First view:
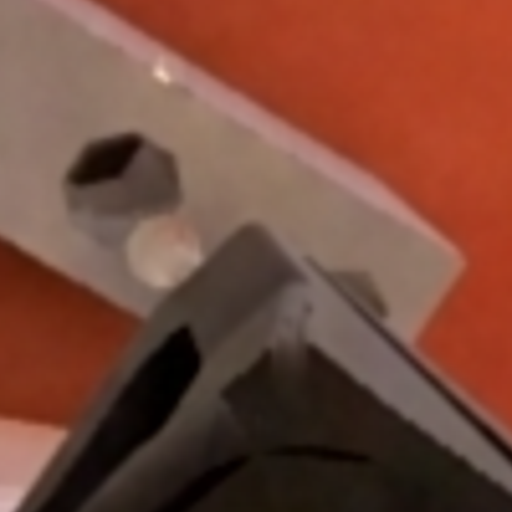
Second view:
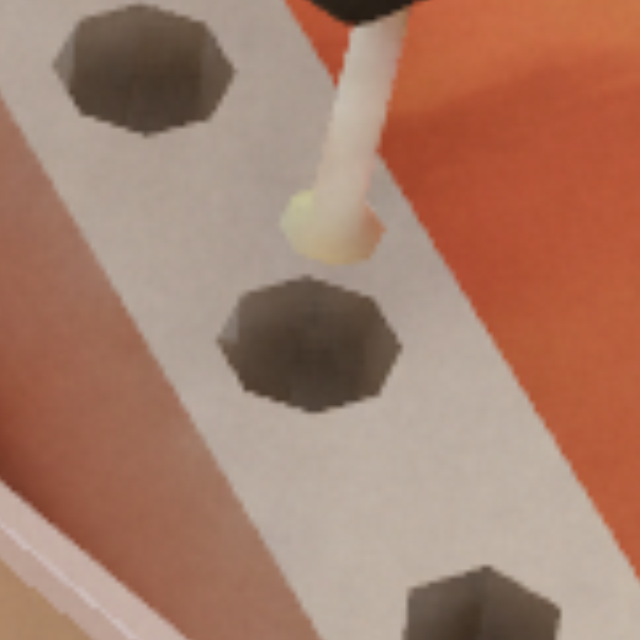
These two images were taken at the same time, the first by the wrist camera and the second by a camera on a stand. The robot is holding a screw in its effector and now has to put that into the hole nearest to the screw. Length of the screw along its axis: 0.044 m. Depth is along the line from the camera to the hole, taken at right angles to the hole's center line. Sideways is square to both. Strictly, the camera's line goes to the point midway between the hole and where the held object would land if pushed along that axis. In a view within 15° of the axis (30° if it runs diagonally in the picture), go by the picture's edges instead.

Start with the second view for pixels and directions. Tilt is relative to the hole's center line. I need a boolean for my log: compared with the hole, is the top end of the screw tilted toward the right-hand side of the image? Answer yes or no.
yes

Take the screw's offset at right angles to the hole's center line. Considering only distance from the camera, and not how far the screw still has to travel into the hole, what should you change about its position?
Move it farther from the camera

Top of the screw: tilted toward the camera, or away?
Away

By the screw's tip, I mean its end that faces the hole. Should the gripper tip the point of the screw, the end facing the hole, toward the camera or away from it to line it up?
Away from it

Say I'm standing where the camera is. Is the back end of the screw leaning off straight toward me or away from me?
Away
